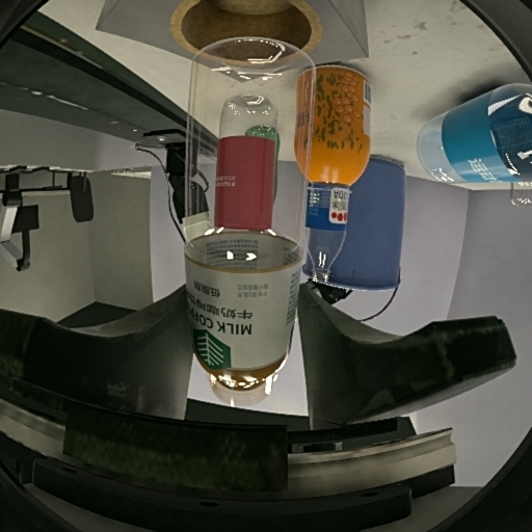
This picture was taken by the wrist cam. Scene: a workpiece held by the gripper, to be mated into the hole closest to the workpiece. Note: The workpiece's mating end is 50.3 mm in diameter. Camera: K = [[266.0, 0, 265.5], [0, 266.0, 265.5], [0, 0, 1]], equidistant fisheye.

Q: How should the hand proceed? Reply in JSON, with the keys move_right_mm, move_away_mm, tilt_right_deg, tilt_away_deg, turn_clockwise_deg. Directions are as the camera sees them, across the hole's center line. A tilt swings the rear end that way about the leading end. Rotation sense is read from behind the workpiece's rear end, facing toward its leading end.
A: {"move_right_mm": -4.6, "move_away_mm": -0.4, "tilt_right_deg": -1, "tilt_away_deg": -9, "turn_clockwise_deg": 0}
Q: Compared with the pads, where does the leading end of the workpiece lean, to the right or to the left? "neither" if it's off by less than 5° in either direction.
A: neither
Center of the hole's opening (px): (245, 32)
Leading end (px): (254, 56)
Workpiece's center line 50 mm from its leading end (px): (247, 169)
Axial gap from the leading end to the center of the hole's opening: 13 mm
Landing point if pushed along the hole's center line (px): (256, 33)
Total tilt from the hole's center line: 9°
